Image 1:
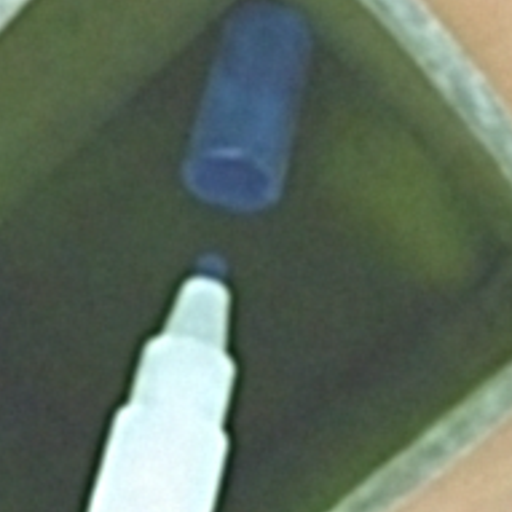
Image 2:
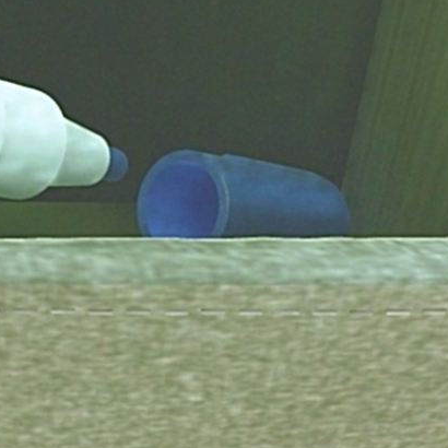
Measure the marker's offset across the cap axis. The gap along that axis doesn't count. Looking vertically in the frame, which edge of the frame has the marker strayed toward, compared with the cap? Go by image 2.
The top edge
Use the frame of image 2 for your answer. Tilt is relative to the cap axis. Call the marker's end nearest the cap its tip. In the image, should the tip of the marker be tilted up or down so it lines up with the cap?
up
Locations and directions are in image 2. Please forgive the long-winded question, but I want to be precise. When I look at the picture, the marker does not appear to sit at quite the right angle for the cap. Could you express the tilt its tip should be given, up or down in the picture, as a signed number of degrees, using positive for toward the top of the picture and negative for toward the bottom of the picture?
+2°
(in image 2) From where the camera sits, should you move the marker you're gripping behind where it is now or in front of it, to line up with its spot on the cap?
Behind
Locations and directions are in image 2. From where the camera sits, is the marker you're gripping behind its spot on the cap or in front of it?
In front
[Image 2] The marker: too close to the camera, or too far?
Too close
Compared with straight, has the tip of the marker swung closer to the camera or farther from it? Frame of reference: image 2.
farther
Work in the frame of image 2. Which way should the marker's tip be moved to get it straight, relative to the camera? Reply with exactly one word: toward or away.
toward
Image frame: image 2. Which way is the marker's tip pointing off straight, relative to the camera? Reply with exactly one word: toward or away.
away
